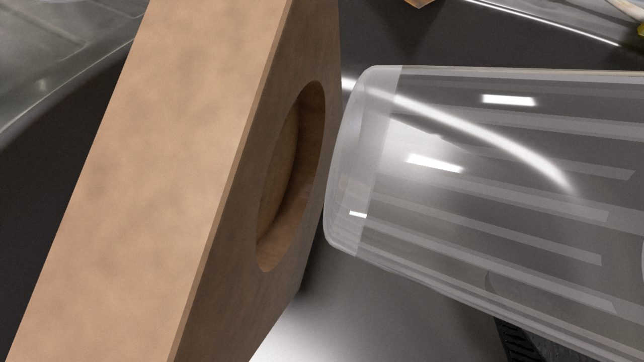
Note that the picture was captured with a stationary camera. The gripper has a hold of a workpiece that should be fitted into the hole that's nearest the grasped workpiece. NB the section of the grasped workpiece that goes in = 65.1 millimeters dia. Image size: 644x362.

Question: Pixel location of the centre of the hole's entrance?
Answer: (298, 177)

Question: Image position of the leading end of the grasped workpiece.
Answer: (346, 158)

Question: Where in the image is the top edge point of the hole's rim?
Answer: (322, 86)

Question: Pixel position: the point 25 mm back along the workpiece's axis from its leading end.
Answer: (416, 173)

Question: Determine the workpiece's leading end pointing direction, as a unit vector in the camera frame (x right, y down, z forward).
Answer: [-0.95, -0.24, 0.21]

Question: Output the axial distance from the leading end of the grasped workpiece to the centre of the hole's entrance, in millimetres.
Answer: 14.4

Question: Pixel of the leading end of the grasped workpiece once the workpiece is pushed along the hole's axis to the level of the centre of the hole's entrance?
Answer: (308, 148)

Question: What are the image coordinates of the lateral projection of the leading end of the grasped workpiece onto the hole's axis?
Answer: (337, 188)

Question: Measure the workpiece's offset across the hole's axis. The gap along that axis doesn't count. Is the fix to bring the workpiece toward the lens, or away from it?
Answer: Toward the lens, 3.7 mm.

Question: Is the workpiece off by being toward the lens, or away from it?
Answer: Away from the lens, 3.7 mm.

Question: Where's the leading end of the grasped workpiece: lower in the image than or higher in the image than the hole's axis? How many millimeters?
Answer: 11.3 mm higher

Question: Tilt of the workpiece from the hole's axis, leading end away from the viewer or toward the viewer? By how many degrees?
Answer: 4° away

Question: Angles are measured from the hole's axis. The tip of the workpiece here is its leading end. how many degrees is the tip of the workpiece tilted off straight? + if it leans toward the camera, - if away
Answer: -4°

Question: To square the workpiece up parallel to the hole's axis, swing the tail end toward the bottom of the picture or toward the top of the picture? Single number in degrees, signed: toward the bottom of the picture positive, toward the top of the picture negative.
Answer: 1

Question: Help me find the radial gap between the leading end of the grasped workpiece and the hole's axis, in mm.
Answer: 11.9

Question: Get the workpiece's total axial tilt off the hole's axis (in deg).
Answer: 5
